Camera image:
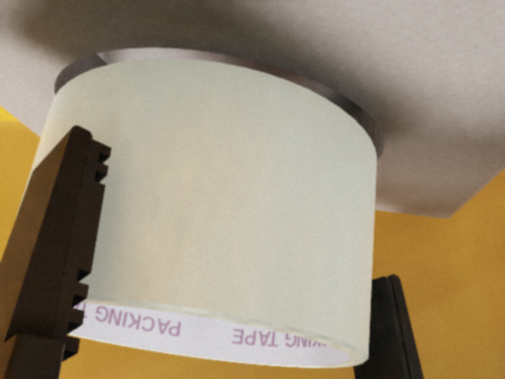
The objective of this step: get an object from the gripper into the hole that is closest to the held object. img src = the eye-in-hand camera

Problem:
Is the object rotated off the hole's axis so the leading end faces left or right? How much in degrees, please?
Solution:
1° left
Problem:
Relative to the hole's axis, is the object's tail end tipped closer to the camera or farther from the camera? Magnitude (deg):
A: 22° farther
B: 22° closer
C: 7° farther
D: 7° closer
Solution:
D
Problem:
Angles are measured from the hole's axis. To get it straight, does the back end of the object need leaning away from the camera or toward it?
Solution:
Away from the camera
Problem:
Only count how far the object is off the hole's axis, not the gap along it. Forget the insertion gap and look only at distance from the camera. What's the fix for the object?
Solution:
Move it away from the camera.
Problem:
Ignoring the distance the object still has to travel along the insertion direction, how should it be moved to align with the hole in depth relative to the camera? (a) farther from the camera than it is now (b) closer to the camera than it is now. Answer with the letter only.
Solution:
a
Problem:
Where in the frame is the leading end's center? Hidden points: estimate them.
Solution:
[214, 154]
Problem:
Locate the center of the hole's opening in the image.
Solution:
[220, 133]
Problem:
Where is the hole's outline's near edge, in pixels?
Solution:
[234, 56]
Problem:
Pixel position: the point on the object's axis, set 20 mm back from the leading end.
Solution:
[202, 225]
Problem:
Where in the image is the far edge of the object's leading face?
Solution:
[205, 207]
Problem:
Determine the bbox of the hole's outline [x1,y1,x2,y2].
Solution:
[55, 47, 384, 183]
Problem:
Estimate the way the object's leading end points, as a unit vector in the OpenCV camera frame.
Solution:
[0.13, -0.92, 0.38]
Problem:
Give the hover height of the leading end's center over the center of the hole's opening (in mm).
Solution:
8.0
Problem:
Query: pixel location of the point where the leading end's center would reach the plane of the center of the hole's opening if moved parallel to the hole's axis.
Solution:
[219, 126]
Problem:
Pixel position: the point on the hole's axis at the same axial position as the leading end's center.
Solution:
[215, 160]
